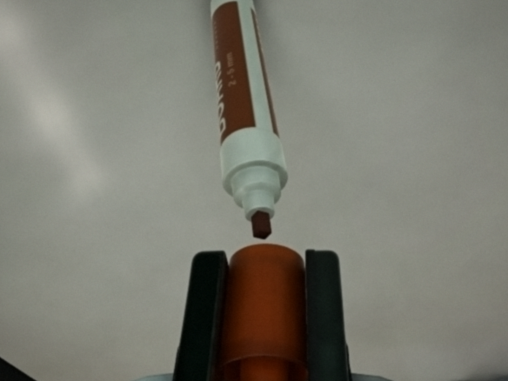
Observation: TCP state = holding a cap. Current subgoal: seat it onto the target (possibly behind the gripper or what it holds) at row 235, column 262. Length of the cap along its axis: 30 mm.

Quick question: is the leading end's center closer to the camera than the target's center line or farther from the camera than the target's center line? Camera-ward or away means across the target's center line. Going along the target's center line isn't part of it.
Farther

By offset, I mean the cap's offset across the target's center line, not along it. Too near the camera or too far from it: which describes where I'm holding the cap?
Too far from it.

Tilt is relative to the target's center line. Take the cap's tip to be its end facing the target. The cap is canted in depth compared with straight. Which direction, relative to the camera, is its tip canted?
Away from the camera

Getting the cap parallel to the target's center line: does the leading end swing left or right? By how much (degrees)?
Left, 8°

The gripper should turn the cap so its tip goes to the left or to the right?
So the tip goes to the left.
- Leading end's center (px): (266, 264)
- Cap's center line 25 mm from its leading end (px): (264, 370)
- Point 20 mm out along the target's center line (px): (272, 313)
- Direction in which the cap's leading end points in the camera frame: [0.02, -0.73, 0.68]
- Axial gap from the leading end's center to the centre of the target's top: 7 mm
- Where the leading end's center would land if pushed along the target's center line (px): (263, 239)
